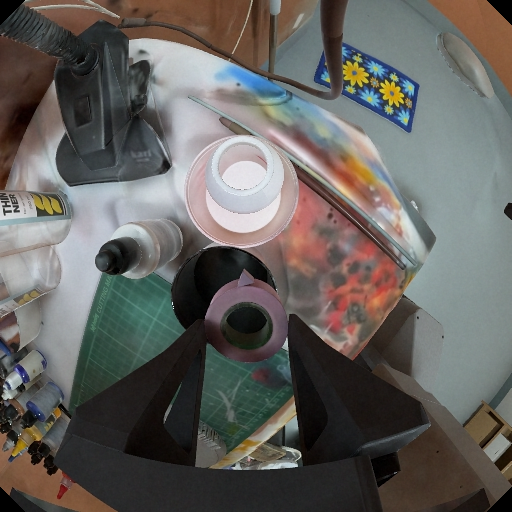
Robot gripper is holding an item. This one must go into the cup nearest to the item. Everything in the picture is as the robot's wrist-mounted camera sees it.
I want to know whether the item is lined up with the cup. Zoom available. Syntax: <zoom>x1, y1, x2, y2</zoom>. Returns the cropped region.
<zoom>130, 220, 400, 490</zoom>
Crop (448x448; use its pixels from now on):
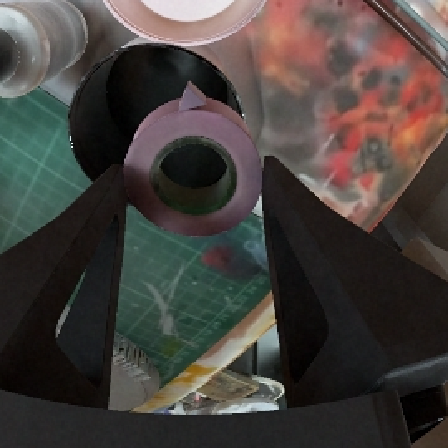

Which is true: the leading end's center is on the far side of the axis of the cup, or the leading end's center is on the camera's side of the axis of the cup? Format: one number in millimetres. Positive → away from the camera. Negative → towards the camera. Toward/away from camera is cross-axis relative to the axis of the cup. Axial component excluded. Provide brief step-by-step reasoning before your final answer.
Leading end at x=193, y=156, cup at x=155, y=134
Gap along the axis ≈ 7.5 mm
Pushed straight in, it lands at x=193, y=148
Its miss has a component of 7.6 px away from the camera
Scale that way ≈ 2.58 px/mm
Offset = 7.6 / 2.58 = 2.9 mm
Answer: 2.9

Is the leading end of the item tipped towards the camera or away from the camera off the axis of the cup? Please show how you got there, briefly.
If it were straight, the item would be seen about 25° from end-on
It's seen about 19° from end-on
Its rear end leans 25 - 19 = 6° towards the camera, so its leading end points away from the camera
Answer: Away

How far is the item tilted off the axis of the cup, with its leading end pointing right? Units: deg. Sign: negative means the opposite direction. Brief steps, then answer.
Leading end at x=193, y=156
10 mm back along its center line: x=192, y=167
If it were straight, that would be at x=192, y=170
The difference has a component of 0.5 px left
At about 3.17 px/mm, that's 0.5 / 3.17 = 0.2 mm
Its rear end leans asin(0.2 / 10) = 1° that way, so its leading end points right
Answer: 1

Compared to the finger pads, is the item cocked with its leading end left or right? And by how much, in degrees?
0°

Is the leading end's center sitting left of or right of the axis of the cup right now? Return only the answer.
Right
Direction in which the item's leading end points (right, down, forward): [-0.03, -0.09, 1.00]
